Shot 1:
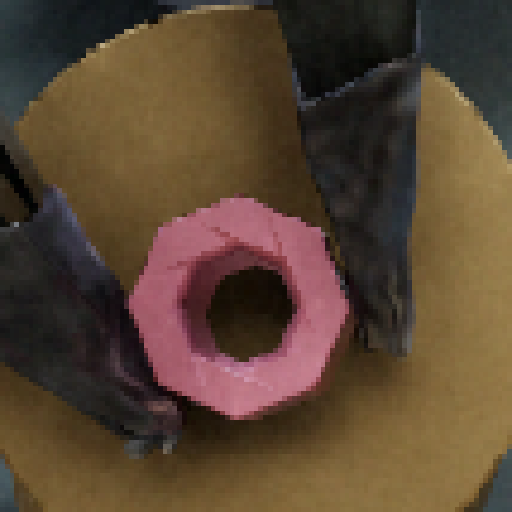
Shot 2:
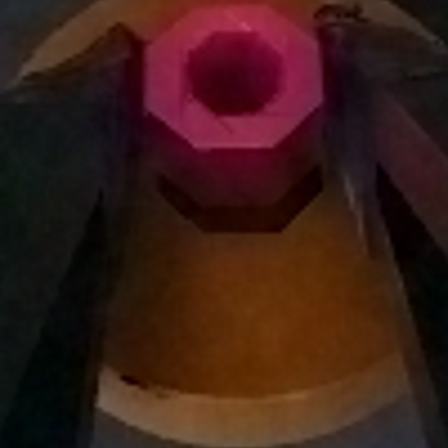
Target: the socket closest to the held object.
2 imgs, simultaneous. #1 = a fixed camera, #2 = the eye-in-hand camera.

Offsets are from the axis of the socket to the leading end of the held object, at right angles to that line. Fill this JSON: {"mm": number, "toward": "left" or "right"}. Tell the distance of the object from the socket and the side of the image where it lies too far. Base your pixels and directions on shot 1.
{"mm": 1.1, "toward": "right"}
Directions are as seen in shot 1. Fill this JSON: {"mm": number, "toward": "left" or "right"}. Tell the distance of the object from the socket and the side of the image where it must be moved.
{"mm": 1.1, "toward": "left"}
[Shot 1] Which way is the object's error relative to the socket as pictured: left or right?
Right
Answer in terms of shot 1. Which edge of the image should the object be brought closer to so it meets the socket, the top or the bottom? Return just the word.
top
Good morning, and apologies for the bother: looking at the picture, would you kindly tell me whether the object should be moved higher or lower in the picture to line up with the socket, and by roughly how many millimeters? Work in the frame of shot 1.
Higher, by 1.5 mm
